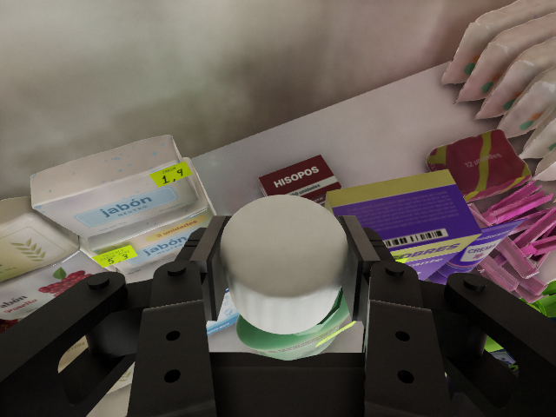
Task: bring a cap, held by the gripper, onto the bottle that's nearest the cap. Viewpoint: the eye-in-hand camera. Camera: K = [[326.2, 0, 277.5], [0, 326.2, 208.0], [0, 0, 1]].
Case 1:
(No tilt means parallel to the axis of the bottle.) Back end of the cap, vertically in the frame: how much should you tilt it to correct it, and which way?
9°, down

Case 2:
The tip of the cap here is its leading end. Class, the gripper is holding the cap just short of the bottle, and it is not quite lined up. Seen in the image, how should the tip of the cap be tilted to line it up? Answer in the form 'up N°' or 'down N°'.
up 9°

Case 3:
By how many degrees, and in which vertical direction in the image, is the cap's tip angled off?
9° down

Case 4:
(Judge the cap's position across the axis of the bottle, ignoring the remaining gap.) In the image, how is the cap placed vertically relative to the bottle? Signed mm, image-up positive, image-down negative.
-2 mm

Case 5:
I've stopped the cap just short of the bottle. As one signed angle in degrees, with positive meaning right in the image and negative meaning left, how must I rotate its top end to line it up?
-2°

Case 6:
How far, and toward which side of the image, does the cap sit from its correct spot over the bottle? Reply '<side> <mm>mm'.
left 7mm

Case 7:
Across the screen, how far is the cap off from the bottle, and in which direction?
7 mm to the left

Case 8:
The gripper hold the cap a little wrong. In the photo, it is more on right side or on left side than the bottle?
Left side
